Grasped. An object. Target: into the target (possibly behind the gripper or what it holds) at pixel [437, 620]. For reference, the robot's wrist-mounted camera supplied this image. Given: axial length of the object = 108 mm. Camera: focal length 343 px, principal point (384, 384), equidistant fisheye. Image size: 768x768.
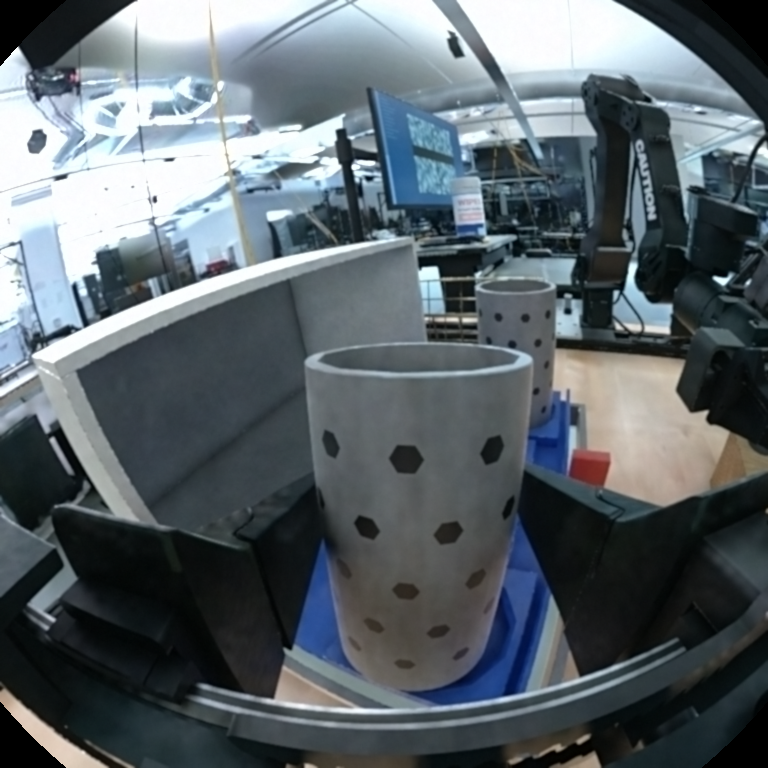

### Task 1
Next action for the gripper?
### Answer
Swing the object's upper end 8 deg to the left and 13 deg nearer to the camera, pivoting on its bottom. Move the object 10.0 mm to the right and 7.1 mm further from the camera. Then push it straight in.
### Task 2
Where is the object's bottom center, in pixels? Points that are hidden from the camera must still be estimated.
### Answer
(414, 630)
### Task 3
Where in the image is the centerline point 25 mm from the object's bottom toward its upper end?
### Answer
(415, 591)
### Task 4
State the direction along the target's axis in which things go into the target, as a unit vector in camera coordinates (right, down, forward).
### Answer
[0.15, 0.89, 0.43]
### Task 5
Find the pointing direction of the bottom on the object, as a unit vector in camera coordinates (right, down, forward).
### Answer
[0.03, 0.98, 0.22]
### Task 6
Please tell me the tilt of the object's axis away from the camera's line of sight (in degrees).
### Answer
36
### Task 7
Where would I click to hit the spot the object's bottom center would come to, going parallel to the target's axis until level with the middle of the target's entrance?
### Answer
(416, 638)
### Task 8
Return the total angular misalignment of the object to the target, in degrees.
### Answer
15
